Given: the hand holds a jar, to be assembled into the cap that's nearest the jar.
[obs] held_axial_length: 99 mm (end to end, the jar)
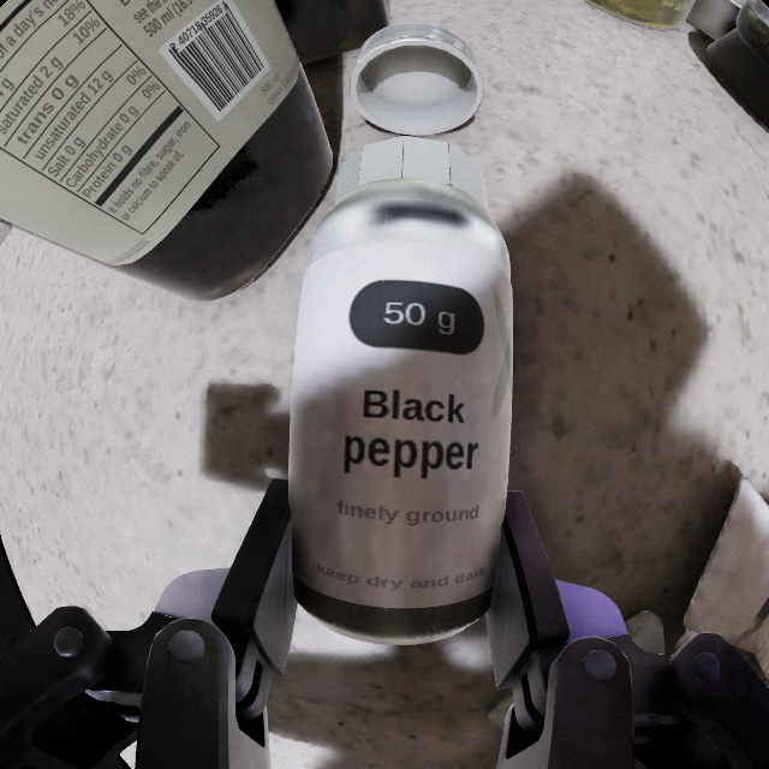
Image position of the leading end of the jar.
(411, 187)
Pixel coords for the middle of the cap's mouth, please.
(416, 91)
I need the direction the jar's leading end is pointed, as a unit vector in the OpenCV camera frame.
[0.06, -0.99, 0.14]
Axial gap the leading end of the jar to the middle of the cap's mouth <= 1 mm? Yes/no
no
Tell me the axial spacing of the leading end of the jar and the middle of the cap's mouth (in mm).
44.2 mm
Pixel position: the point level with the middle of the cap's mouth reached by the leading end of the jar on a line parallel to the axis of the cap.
(410, 86)
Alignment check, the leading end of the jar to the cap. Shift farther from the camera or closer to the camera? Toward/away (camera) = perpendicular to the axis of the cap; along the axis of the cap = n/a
farther
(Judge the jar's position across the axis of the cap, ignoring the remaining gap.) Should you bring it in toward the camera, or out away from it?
Out away from it
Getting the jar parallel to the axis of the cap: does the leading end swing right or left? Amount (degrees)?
left, 1 deg
